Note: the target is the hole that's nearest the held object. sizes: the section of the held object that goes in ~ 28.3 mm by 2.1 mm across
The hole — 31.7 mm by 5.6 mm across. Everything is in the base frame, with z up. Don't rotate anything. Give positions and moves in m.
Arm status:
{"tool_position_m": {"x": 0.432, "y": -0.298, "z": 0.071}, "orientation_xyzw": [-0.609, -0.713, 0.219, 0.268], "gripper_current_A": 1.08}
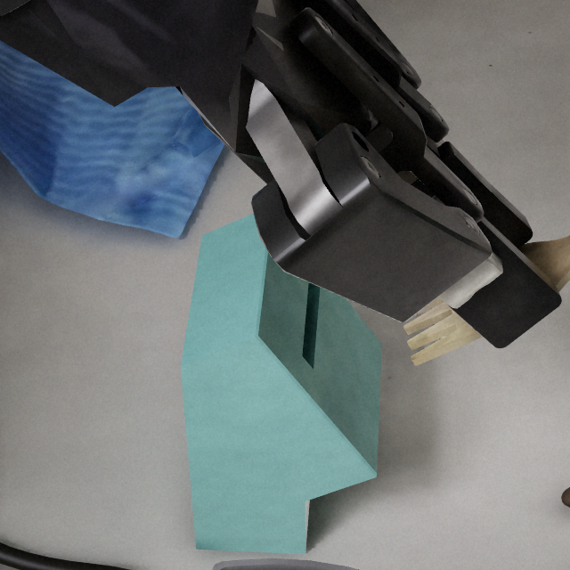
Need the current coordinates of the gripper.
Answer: {"x": 0.432, "y": -0.298, "z": 0.071}
